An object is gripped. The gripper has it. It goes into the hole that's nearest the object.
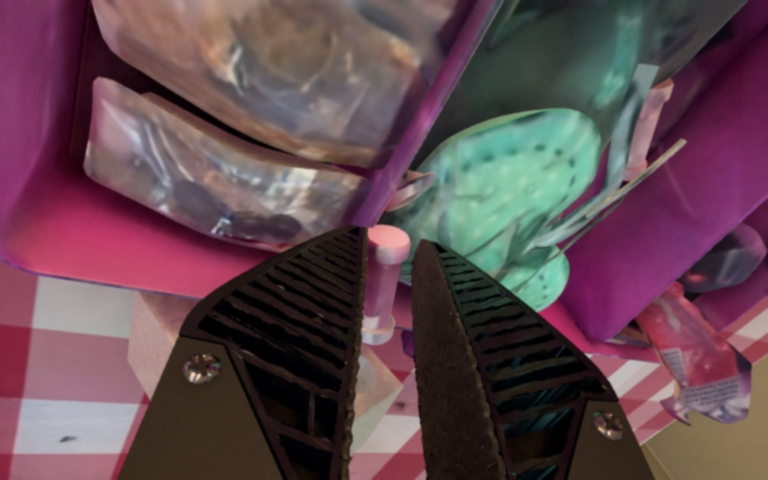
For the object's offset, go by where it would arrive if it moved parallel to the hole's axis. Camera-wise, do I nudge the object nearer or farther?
nearer

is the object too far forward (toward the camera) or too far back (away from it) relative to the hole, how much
too far back, 3 mm

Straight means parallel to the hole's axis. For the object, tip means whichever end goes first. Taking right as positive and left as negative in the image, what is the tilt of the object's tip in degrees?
12°

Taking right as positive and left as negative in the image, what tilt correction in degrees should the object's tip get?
-12°
